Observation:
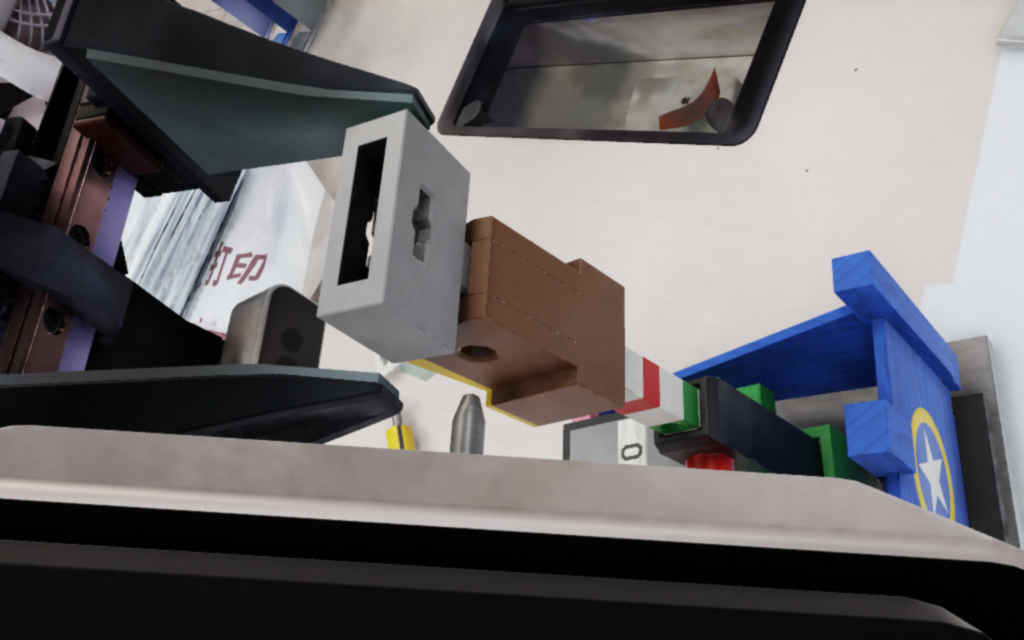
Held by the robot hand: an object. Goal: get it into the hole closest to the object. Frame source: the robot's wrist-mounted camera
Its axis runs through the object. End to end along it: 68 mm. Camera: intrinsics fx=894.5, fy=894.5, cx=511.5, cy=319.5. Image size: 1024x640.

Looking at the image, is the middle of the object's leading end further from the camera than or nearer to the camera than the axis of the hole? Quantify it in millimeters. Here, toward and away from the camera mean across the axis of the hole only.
0 mm

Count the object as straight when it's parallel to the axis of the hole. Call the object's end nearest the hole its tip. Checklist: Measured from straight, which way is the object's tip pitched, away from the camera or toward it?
The tip is pitched 8° away from the camera.

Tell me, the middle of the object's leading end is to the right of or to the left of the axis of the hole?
left

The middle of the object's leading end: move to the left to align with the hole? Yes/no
no
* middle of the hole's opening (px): [477, 353]
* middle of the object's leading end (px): [471, 396]
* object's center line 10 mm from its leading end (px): [467, 439]
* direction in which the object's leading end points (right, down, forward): [0.05, -0.83, 0.55]
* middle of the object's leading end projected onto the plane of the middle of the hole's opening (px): [474, 353]
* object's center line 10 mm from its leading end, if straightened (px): [467, 441]
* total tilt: 8 deg
